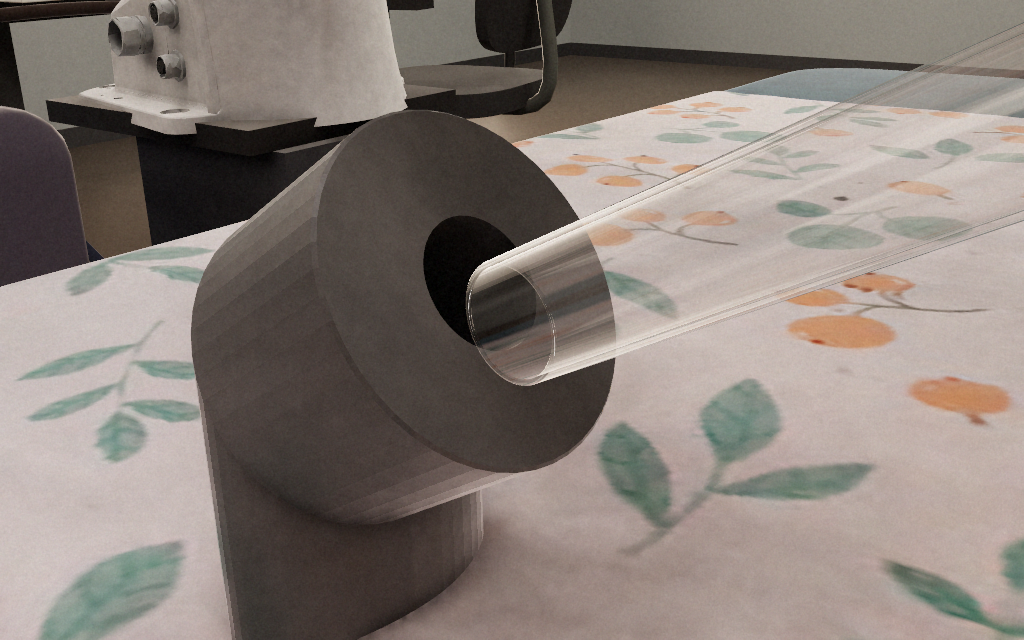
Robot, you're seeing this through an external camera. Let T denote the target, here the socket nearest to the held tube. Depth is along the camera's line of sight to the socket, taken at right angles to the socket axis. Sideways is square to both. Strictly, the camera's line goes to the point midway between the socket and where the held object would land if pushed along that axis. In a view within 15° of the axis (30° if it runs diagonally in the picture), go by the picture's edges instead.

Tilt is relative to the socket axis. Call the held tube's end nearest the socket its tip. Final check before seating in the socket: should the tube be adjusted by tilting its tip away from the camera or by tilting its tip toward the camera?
It should be adjusted by tilting its tip 4.7° away from the camera.
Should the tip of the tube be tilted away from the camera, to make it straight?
Yes
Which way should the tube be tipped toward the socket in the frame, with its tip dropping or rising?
dropping
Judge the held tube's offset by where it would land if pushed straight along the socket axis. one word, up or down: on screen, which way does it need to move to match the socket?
up
